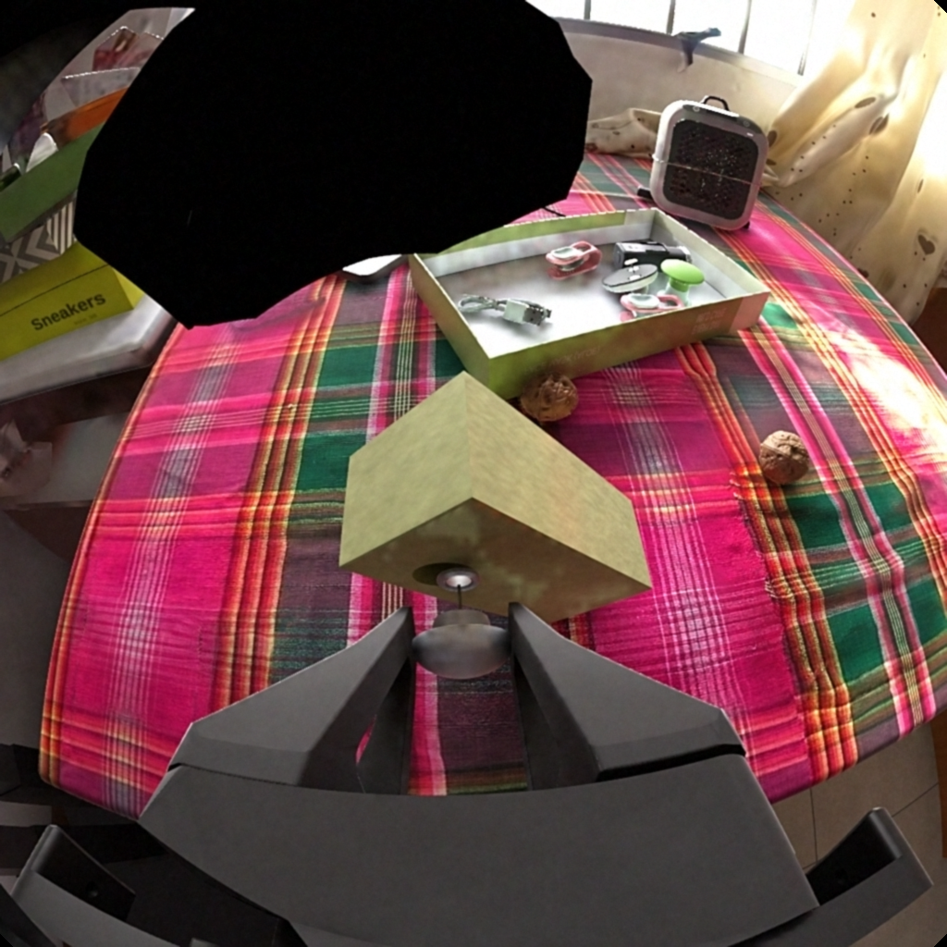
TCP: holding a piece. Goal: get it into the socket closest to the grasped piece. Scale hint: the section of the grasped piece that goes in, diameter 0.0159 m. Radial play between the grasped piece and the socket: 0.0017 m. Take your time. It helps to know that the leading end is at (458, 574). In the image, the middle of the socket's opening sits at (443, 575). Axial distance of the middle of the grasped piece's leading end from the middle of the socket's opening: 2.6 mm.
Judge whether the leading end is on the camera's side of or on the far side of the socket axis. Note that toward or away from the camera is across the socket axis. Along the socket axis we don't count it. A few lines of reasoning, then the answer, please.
Leading end at (458, 574), socket at (443, 575)
Gap along the axis ≈ 2.6 mm
Pushed straight in, it lands at (458, 566)
Its miss has a component of 8.2 px towards the camera
Scale that way ≈ 1.26 px/mm
Offset = 8.2 / 1.26 = 6.5 mm
Answer: camera's side
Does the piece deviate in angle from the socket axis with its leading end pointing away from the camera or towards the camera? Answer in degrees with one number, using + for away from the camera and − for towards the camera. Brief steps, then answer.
Leading end at (458, 574)
30 mm back along its center line: (464, 675)
If it were straight, that would be at (463, 677)
The difference has a component of 1.4 px towards the camera
At about 0.57 px/mm, that's 1.4 / 0.57 = 2.5 mm
Its back end leans asin(2.5 / 30) = 5° that way, so its leading end points away from the camera
Answer: 5
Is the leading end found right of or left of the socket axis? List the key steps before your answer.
Leading end at (458, 574), socket at (443, 575)
Gap along the axis ≈ 2.6 mm
Pushed straight in, it lands at (458, 566)
Its miss has a component of 14.5 px right
Scale that way ≈ 3.37 px/mm
Offset = 14.5 / 3.37 = 4.3 mm
Answer: right
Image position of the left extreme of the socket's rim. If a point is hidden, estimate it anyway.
(412, 575)
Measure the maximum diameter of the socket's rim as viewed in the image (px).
63 px
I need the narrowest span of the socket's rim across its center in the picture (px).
23 px
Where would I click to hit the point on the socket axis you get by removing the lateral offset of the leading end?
(444, 582)
